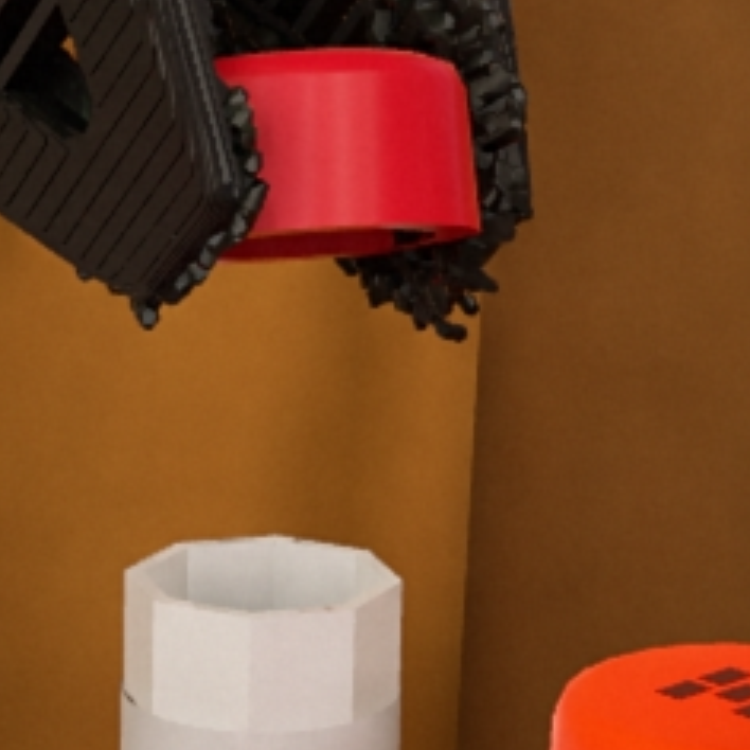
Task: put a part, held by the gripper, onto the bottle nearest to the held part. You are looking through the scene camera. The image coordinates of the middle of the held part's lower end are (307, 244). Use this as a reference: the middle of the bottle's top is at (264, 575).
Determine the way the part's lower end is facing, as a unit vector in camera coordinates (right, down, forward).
[0.08, 1.00, -0.05]

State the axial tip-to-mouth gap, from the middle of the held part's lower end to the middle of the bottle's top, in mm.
31 mm

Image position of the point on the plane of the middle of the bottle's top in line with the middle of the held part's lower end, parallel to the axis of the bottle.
(299, 595)

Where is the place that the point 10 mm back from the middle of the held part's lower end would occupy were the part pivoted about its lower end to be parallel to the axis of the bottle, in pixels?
(309, 128)

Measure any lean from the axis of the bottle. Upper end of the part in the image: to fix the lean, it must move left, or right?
right

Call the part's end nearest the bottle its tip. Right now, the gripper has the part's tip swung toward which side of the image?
Right

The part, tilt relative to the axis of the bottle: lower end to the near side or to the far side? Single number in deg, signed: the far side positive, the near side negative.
-18

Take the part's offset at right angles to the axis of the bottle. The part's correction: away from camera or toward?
Away from the camera.

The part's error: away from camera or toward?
Toward the camera.

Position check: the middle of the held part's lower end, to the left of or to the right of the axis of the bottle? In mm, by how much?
Right, 3 mm

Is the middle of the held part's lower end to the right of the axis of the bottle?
Yes
